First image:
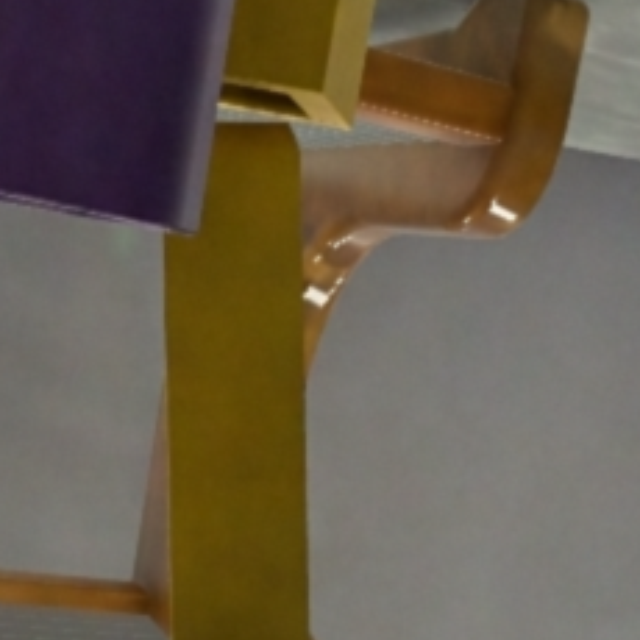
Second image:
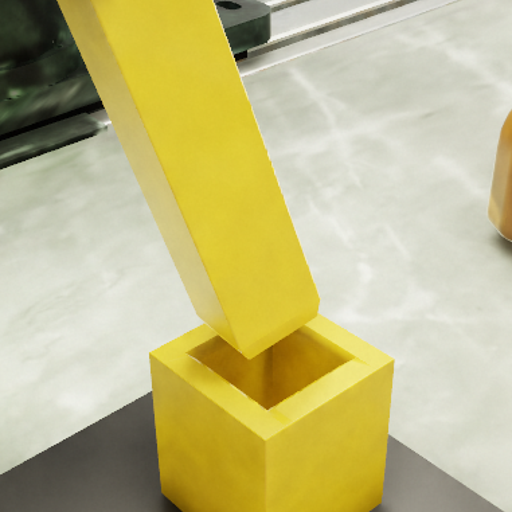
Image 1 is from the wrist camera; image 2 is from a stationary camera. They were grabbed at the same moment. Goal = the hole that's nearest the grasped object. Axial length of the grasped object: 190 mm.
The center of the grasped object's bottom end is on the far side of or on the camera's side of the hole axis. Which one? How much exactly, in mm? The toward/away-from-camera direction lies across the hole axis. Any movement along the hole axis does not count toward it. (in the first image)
Far side, 0.1 mm
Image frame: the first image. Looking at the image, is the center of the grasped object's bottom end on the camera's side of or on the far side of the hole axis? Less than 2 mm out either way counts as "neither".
neither
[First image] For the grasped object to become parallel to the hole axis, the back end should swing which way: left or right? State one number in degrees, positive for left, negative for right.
10
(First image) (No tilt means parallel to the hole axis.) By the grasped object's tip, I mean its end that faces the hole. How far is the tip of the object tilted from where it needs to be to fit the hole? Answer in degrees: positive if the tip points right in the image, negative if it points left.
-10°
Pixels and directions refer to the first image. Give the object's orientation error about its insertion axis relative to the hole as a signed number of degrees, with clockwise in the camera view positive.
11°
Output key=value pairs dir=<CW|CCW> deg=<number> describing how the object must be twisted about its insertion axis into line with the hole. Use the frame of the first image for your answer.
dir=CCW deg=11
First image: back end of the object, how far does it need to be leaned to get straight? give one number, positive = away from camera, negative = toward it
+15°
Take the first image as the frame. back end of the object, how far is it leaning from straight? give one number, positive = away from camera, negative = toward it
-15°
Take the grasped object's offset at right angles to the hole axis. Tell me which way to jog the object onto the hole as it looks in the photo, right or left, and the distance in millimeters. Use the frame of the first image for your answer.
Left, 2.0 millimeters
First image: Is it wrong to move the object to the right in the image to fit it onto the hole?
Yes
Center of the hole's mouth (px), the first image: (217,92)
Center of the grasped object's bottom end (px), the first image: (229,140)
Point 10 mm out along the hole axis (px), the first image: (201,190)
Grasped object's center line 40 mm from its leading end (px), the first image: (236,519)
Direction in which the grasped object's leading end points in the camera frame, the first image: [-0.02, -1.00, 0.00]
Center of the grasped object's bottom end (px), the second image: (263,323)
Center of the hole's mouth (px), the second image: (269,354)
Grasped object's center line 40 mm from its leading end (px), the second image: (165,79)
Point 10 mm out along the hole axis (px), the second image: (269,299)
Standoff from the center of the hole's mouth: 4.5 mm
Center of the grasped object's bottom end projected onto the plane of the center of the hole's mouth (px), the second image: (263,347)
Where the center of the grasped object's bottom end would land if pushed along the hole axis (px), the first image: (236,96)
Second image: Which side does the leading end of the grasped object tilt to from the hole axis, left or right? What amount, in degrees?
Right, 18°
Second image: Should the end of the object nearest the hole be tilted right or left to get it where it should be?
left
